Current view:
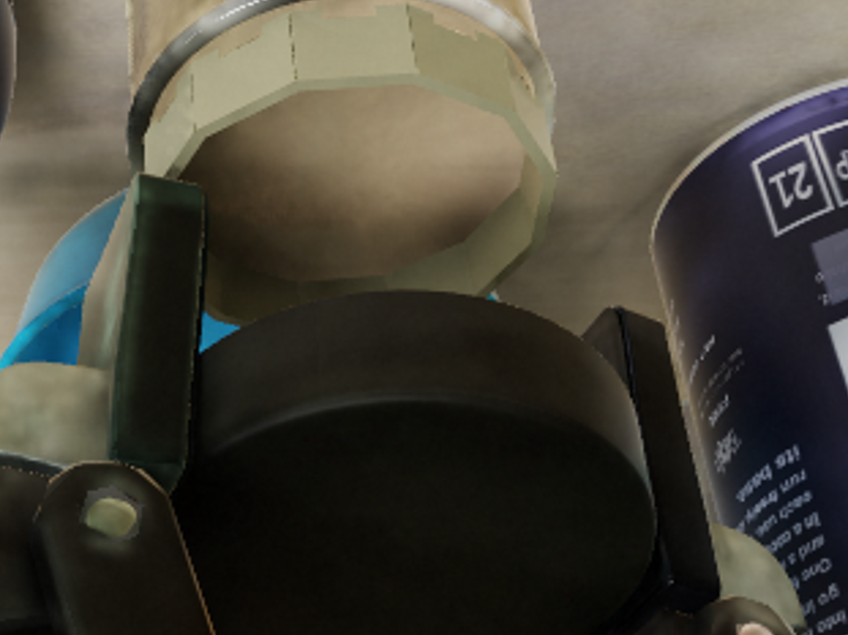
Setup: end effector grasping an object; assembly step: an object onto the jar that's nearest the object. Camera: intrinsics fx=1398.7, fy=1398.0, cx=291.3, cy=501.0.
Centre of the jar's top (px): [351, 224]
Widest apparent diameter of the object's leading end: 499 px
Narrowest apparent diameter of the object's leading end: 317 px
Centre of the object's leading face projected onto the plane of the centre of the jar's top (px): [360, 252]
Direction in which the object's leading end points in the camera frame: [-0.01, -0.79, 0.62]
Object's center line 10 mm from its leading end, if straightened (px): [397, 553]
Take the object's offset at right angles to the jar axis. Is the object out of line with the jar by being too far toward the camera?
No
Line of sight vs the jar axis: 51 deg
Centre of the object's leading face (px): [386, 465]
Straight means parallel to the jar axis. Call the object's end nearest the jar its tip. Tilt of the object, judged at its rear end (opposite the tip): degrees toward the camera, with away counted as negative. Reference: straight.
10°
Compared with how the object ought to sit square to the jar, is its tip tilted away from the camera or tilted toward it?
Away from the camera
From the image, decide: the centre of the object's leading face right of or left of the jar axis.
Right
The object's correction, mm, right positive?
-0.7 mm
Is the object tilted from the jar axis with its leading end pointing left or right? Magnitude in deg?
Right, 2 deg
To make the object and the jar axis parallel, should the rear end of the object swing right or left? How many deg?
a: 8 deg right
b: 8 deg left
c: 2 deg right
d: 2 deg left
c
